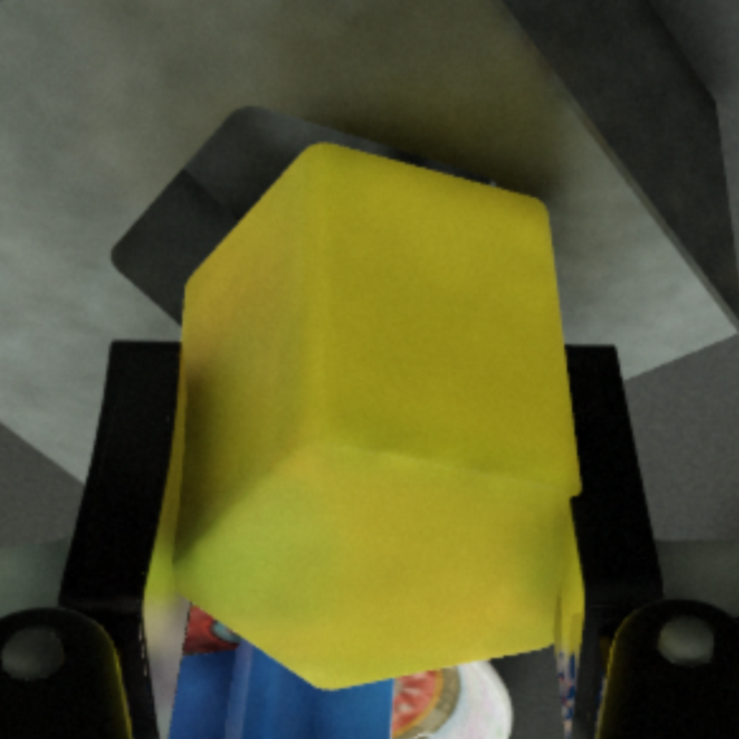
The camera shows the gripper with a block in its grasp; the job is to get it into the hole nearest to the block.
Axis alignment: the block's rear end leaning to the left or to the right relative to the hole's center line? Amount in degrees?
Right, 3.5°

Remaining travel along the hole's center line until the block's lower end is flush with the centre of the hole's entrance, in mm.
2.2 mm

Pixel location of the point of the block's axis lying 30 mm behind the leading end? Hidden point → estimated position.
(385, 498)

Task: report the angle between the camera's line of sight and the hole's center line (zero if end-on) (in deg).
44.1°

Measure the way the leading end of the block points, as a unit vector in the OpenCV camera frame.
[-0.08, -0.77, 0.63]

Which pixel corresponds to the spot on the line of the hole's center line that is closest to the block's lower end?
(319, 282)

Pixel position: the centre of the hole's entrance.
(320, 268)

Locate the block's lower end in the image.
(381, 286)

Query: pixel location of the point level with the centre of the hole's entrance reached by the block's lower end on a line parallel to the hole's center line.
(381, 271)
